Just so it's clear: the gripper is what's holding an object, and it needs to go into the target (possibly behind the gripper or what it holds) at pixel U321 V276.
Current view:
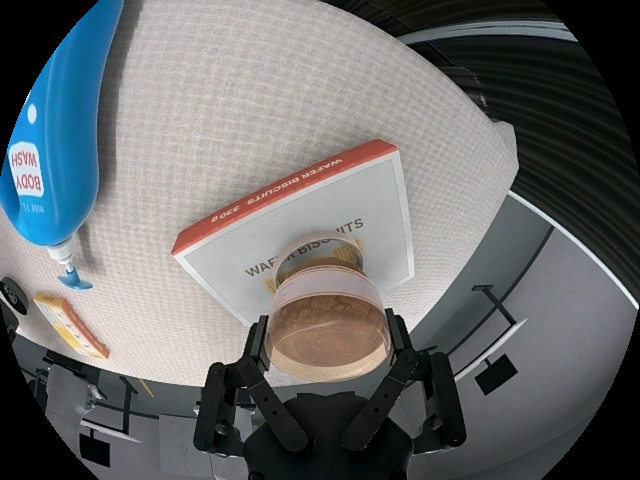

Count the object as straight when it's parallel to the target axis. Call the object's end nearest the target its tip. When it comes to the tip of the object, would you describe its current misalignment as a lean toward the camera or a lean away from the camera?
Away
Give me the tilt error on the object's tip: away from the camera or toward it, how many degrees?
Away from the camera, 11°
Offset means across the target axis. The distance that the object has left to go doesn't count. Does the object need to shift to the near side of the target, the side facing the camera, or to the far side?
near
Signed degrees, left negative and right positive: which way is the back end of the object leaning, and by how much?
-13°
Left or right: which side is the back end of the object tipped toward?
Left
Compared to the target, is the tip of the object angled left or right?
Right.
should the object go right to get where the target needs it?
yes
